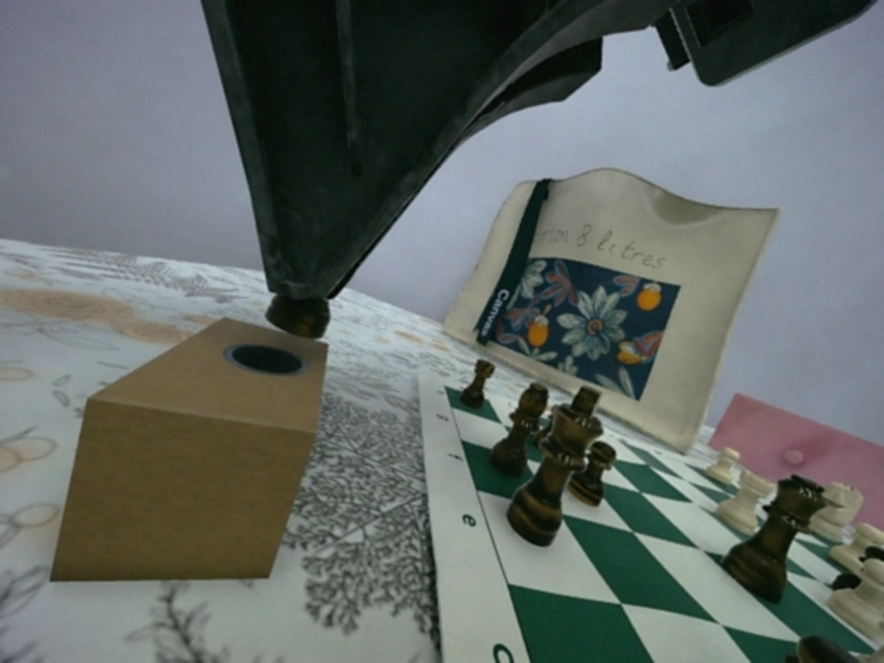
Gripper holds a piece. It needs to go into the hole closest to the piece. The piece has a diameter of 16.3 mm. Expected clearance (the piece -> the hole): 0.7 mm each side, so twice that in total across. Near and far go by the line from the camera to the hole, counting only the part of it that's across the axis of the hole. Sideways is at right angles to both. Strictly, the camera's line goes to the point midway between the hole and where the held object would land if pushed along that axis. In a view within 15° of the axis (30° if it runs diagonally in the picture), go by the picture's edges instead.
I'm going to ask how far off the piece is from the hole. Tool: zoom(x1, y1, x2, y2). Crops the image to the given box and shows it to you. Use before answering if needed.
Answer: zoom(200, 250, 360, 410)
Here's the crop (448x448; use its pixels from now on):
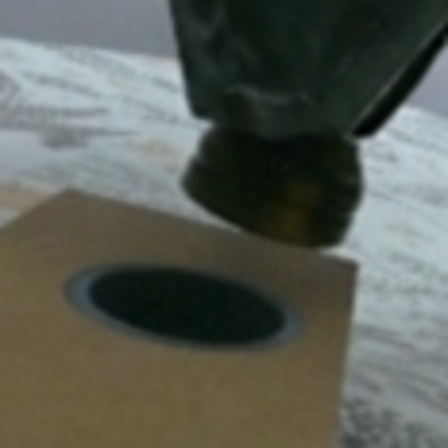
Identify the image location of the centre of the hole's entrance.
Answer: (191, 304)
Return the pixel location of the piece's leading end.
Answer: (264, 214)
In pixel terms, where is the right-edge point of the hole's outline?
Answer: (285, 323)
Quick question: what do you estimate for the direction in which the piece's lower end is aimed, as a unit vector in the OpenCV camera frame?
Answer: [-0.46, 0.88, 0.10]
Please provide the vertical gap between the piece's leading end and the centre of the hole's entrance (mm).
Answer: 10.5 mm
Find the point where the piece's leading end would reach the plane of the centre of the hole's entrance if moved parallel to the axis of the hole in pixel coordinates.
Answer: (235, 308)
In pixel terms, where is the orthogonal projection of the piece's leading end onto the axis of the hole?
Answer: (220, 206)
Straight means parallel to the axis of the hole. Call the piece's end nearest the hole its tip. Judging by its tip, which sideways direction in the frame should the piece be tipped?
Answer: Right
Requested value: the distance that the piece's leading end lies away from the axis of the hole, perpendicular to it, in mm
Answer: 4.1 mm
